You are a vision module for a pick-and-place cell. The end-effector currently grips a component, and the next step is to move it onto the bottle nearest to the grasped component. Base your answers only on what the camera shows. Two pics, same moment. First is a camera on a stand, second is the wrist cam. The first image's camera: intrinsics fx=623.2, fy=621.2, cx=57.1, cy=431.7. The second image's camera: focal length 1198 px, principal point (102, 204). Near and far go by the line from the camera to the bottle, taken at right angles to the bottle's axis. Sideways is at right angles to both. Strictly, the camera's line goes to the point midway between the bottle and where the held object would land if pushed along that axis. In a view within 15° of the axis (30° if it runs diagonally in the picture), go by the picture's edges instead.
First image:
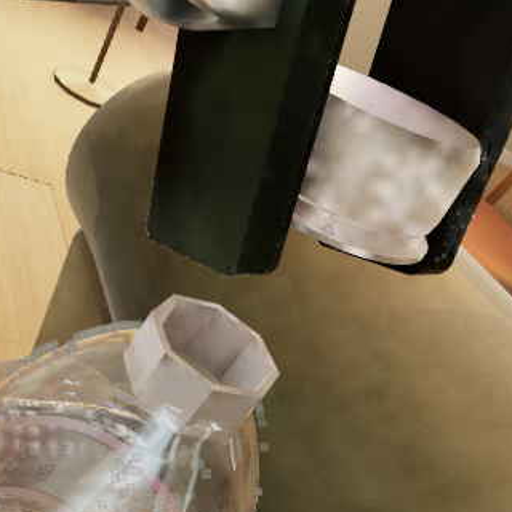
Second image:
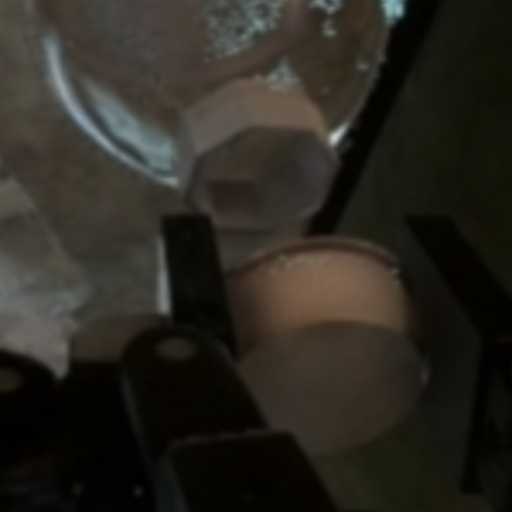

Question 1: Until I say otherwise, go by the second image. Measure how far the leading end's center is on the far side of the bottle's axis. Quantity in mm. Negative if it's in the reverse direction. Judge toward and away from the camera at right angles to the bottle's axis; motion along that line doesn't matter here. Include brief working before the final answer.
The second image: leading end at (306, 316), bottle at (260, 183)
The first image: leading end at (322, 204), bottle at (215, 343)
Let g be the gap along the axis, d the offset away from the second image's camera, and s the offset to the right in the second image
s ≈ 0.6 mm
In the second image it looks 19.4 mm out along the axis: 0.72 g + 0.69 d = 19.4
In the first image it looks 23.8 mm out along the axis: 0.86 g - 0.17 d + 0.47 s = 23.8
Solving: g = 27.3 mm, d = -0.3 mm
=> -0.3
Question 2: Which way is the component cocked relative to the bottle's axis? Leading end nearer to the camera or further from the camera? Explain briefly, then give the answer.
If it were straight, the component would be seen about 53° from end-on
It's seen about 47° from end-on
Its rear end leans 53 - 47 = 6° nearer to the camera, so its leading end points further from the camera
=> Further
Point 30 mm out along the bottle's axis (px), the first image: (335, 187)
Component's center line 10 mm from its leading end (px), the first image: (366, 133)
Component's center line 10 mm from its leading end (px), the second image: (321, 370)
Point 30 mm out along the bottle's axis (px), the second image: (307, 335)
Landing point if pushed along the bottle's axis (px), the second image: (264, 181)
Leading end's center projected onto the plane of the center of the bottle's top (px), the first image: (217, 341)
